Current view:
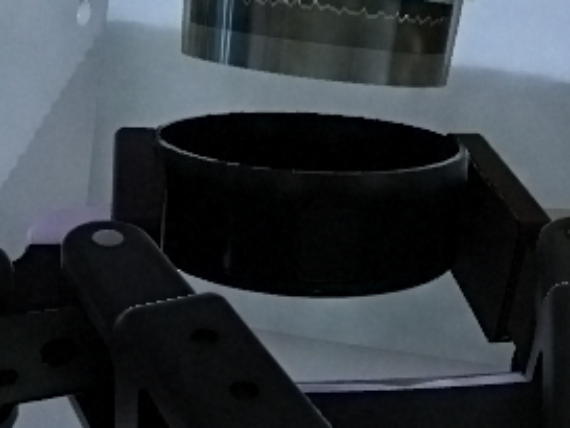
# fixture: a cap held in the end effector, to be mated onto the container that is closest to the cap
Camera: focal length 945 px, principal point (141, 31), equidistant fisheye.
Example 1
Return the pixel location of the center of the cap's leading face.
(309, 137)
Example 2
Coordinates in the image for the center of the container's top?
(313, 67)
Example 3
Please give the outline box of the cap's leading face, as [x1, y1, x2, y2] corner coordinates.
[151, 110, 469, 174]
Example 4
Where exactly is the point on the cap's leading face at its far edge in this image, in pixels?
(312, 112)
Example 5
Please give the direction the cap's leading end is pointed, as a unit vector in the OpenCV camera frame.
[0.03, -1.00, -0.08]
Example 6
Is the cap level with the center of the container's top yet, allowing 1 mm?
no
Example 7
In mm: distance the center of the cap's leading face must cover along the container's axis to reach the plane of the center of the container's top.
11.3 mm
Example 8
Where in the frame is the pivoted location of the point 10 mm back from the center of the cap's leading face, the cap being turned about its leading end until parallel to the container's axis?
(302, 194)
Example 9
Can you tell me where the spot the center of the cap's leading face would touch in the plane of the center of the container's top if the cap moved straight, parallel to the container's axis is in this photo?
(318, 72)
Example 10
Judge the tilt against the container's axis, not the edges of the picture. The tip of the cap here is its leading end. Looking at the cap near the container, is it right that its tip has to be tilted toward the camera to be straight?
No
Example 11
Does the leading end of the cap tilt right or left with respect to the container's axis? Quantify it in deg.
4° left
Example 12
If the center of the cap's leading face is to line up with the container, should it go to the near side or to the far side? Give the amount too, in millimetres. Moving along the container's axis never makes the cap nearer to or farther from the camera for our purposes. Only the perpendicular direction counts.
Unclear from this view: probably between 6.0 mm to the near side and 14.0 mm to the far side. A closer look or another angle would help.
